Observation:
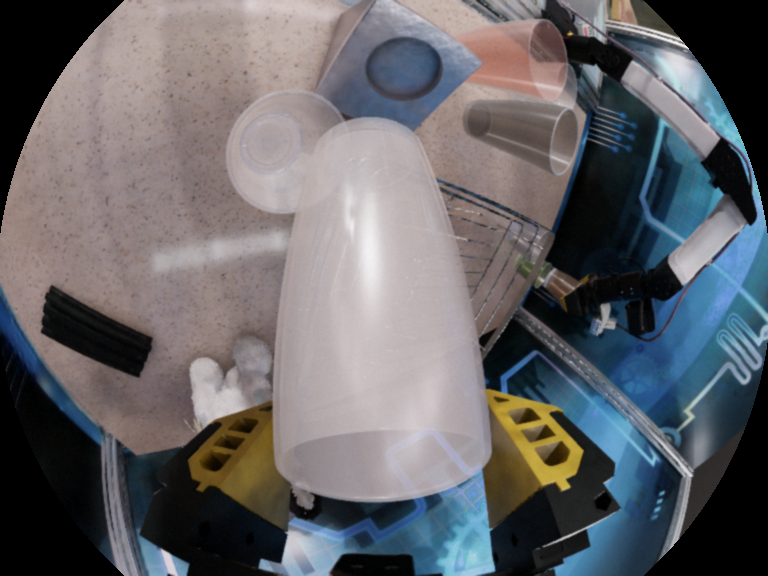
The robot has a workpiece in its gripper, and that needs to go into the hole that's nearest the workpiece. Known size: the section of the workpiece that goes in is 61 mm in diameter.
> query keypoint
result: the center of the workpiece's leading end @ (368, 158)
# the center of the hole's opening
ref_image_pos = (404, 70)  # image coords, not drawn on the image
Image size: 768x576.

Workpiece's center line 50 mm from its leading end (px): (371, 240)
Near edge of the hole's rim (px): (400, 36)
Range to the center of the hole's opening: 23.9 cm
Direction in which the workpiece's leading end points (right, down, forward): [-0.06, -0.96, 0.28]
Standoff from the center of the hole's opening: 108.5 mm
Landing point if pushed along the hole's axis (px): (367, 76)
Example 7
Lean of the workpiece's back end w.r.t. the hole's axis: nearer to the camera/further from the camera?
Further
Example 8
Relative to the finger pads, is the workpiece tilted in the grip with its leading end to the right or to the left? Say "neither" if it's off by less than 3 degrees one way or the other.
neither
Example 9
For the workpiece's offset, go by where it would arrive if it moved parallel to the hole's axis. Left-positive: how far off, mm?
30.2 mm
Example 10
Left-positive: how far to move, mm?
-30.2 mm
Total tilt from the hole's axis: 4 degrees
